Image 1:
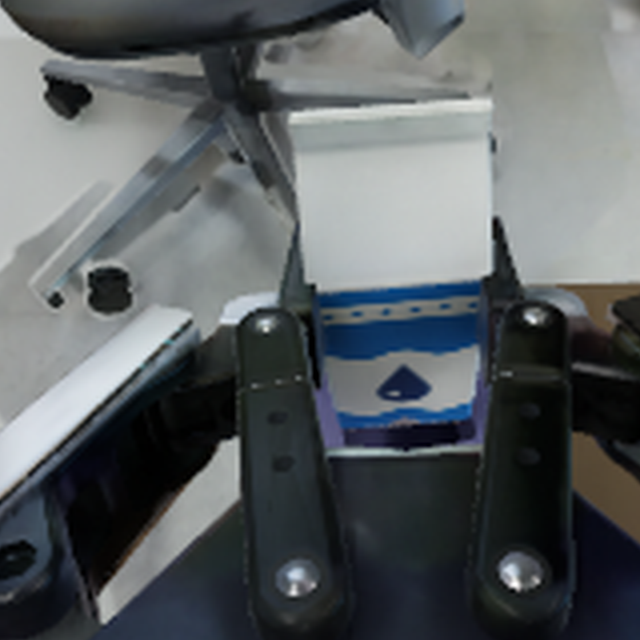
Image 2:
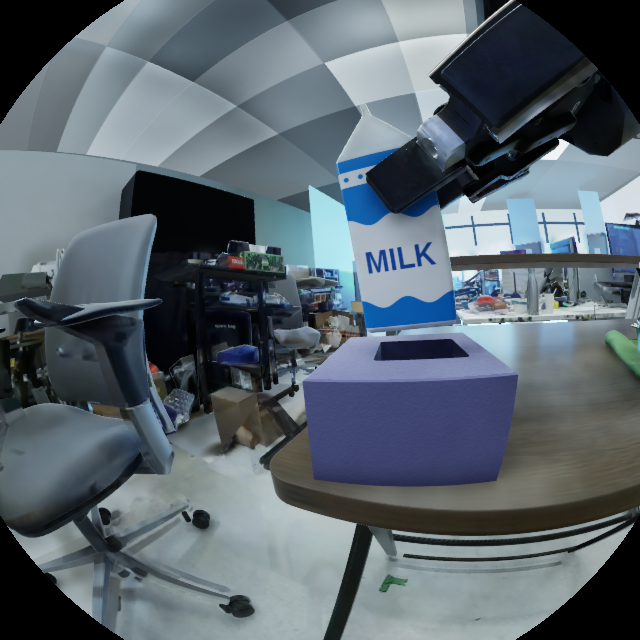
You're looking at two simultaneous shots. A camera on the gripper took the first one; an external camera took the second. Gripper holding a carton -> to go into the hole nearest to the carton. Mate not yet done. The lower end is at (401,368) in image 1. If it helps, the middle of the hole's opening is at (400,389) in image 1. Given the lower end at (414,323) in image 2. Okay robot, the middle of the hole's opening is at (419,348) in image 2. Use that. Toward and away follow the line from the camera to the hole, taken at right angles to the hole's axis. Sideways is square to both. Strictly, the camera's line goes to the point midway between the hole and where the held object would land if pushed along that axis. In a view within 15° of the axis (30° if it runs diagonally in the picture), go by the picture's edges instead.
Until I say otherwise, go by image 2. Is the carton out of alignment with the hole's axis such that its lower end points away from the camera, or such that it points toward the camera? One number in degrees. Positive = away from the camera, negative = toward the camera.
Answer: +3
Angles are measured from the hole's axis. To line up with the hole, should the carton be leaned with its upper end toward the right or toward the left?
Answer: Its upper end should be leaned toward the right.
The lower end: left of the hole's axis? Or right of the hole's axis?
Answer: Left
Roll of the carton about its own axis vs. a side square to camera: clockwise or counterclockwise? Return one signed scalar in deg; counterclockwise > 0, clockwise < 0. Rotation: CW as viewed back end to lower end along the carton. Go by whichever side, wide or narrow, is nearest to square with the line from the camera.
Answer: -5
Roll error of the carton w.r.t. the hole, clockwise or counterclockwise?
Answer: Clockwise
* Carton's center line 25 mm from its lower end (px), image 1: (400,328)
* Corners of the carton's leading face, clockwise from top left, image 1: (338,320), (455,311), (471,421), (343,431)
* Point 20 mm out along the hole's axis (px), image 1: (403,364)
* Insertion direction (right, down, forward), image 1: [-0.03, 0.50, 0.87]
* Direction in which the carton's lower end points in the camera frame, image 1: [0.04, 0.55, 0.84]
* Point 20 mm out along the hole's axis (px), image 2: (417,306)
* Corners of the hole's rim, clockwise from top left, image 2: (380,341), (451,338), (470,356), (373,360)
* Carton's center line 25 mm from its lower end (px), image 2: (407,271)
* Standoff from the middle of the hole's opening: 12 mm
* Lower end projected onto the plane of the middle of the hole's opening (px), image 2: (415,348)
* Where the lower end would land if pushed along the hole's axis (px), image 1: (400,383)
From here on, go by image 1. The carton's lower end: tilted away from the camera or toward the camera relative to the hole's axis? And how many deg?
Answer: 3° toward
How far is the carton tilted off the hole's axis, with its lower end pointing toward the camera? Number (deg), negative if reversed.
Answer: +3
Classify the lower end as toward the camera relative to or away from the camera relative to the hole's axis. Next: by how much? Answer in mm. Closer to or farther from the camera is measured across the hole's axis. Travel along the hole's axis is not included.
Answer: 2 mm away
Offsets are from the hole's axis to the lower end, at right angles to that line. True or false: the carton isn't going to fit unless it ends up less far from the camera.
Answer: True
